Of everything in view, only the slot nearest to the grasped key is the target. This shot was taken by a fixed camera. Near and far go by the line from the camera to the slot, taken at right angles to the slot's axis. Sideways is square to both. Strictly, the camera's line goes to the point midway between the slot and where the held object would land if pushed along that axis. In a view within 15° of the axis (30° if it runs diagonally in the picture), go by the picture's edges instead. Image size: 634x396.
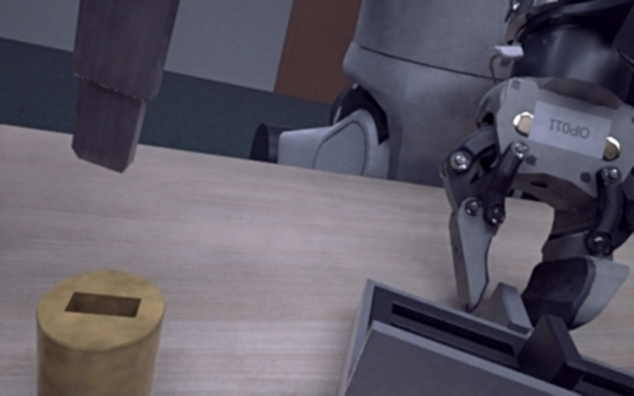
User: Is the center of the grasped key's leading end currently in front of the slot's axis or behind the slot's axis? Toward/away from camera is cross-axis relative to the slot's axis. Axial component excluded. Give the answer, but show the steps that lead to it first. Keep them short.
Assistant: Bottom at (101, 165), slot at (104, 304)
Gap along the axis ≈ 37.9 mm
Pushed straight in, it lands at (93, 299)
Its miss has a component of 6.2 px away from the viewer
Scale that way ≈ 2.62 px/mm
Offset = 6.2 / 2.62 = 2.4 mm
=> Behind
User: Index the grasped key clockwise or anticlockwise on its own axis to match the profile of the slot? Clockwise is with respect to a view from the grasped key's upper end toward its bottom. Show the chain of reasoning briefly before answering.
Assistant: Across its bottom, its midline runs from (76, 156) to (125, 173)
Matched to the slot, that would run from (74, 158) to (126, 172)
So it's rolled about 8° clockwise
=> Anticlockwise
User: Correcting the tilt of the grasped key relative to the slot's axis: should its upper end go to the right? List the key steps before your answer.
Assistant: Bottom at (101, 165)
30 mm back along its center line: (125, 33)
If it were straight, that would be at (109, 24)
The difference has a component of 16.5 px to the right
At about 5.9 px/mm, that's 16.5 / 5.9 = 2.8 mm
Its upper end leans asin(2.8 / 30) = 5° that way, so its bottom points to the left
=> No
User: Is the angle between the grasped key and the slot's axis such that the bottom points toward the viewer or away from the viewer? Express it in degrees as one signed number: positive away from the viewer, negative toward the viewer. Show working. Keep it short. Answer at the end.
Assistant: If it were straight, the grasped key would be seen about 65° from end-on
It's seen about 57° from end-on
Its upper end leans 65 - 57 = 8° toward the viewer, so its bottom points away from the viewer
=> 8
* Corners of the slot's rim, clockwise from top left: (74, 291), (141, 298), (135, 318), (63, 311)
